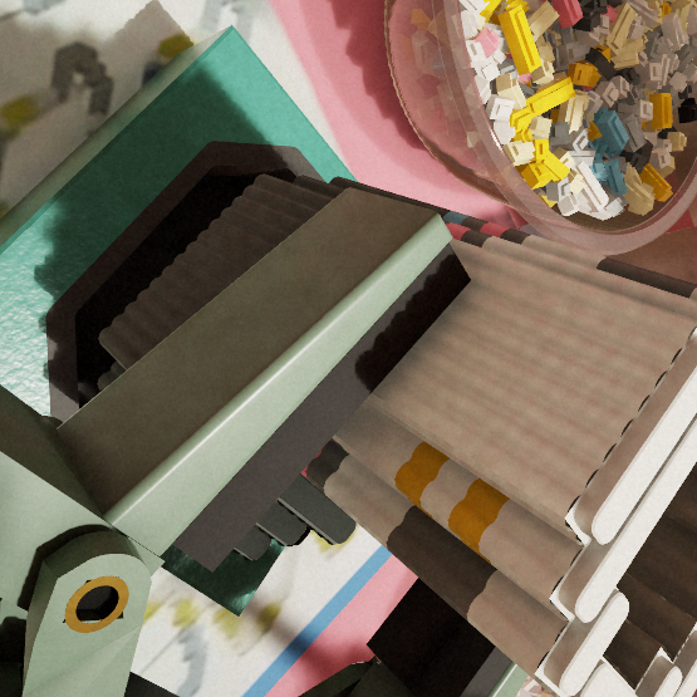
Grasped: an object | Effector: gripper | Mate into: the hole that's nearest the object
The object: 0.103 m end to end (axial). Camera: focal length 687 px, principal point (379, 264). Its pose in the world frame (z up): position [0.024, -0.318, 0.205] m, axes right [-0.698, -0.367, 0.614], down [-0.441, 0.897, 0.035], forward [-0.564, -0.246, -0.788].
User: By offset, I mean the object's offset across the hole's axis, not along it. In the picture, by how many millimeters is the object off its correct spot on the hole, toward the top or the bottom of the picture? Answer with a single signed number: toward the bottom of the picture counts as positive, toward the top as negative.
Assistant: +2 mm

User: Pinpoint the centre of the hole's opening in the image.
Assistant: (240, 322)

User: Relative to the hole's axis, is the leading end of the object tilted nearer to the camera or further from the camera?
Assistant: nearer

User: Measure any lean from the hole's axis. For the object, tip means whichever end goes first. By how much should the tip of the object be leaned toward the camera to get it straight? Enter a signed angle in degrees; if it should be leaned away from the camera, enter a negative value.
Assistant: -3°

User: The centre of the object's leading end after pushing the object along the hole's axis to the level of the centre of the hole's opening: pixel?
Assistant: (234, 330)

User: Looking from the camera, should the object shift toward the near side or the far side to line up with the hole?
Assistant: Far side

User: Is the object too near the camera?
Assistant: Yes

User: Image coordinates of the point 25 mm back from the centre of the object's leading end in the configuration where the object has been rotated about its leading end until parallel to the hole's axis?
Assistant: (328, 353)

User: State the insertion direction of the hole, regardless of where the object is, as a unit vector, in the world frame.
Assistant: [0.00, 0.00, -1.00]

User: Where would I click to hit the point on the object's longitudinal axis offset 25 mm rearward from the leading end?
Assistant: (326, 378)

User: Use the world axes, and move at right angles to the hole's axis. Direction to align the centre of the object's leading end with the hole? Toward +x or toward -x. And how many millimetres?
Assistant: -x, 1 mm

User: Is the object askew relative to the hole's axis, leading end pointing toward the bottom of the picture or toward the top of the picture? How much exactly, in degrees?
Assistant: up, 12°

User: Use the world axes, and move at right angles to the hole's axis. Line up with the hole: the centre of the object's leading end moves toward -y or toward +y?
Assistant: -y

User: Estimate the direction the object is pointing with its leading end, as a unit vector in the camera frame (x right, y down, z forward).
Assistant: [-0.60, -0.24, 0.76]

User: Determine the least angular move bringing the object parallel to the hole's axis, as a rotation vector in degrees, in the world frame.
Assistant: [11, 5, 0]

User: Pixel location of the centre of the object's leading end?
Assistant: (269, 339)
